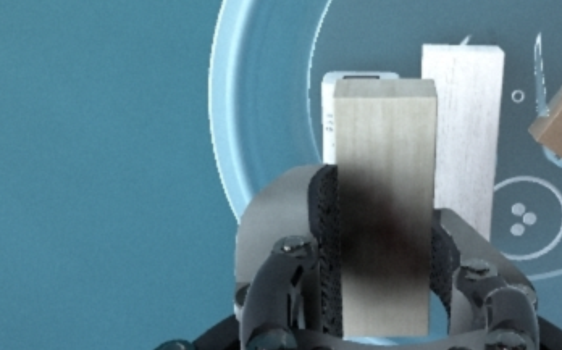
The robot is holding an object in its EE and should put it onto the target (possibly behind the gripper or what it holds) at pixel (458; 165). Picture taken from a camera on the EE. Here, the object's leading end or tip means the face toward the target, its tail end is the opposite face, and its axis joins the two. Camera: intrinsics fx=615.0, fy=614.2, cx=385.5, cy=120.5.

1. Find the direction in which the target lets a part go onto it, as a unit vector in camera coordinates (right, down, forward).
[0.00, -0.30, 0.96]

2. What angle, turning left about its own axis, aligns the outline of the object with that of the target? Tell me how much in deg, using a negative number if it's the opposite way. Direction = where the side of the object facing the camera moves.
-1

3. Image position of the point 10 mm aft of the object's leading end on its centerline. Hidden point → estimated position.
(385, 221)

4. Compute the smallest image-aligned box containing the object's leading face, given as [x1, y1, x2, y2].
[334, 77, 434, 307]

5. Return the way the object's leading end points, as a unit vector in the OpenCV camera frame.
[-0.01, -0.44, 0.90]

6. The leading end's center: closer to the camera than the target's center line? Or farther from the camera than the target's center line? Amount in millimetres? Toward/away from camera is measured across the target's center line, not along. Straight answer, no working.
Closer, 6 mm

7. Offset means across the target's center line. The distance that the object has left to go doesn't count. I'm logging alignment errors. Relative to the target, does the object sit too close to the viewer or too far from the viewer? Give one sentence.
It sits too close to the viewer.

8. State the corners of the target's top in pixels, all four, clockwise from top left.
(424, 50), (506, 51), (488, 268), (415, 266)

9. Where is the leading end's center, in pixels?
(384, 203)

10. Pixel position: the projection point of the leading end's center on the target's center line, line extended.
(471, 206)

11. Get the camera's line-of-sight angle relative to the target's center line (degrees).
22 degrees

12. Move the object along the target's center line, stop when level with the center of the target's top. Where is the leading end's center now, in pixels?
(384, 162)

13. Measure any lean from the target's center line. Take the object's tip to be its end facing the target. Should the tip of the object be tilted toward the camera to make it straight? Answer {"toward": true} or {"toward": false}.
{"toward": false}

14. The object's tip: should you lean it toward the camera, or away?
away
